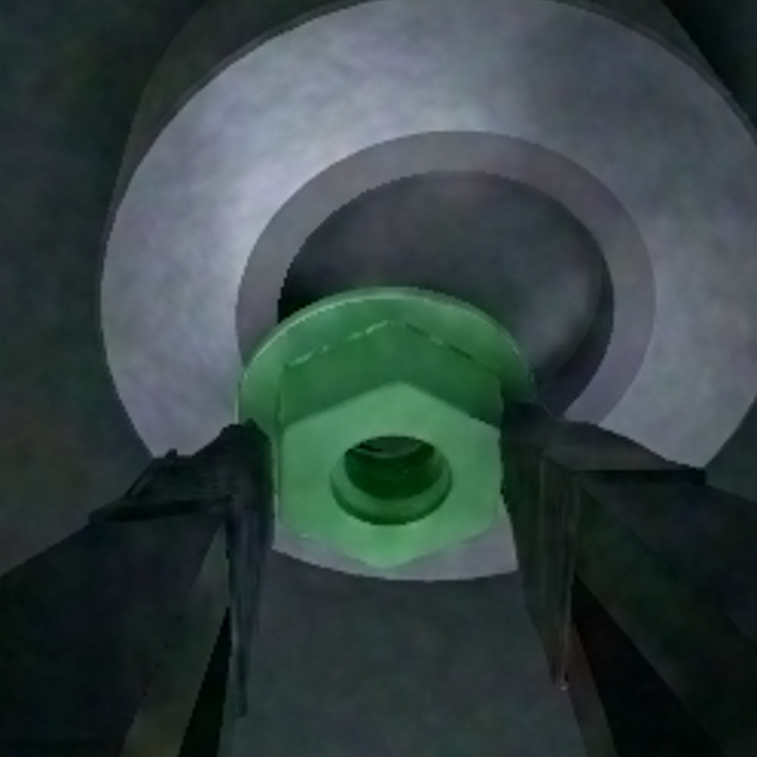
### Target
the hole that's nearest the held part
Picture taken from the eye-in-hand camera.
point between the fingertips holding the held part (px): (379, 432)
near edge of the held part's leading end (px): (366, 285)
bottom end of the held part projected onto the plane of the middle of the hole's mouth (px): (384, 397)
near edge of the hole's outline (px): (428, 172)
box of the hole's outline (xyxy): [276, 170, 614, 458]
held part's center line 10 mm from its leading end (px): (390, 466)
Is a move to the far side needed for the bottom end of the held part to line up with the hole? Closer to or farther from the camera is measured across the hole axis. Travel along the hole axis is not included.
no
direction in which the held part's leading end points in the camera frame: [-0.03, -0.57, 0.82]
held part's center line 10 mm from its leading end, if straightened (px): (390, 461)
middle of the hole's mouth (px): (446, 323)
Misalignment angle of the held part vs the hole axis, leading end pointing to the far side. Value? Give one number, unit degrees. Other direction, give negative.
-4
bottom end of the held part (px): (385, 407)
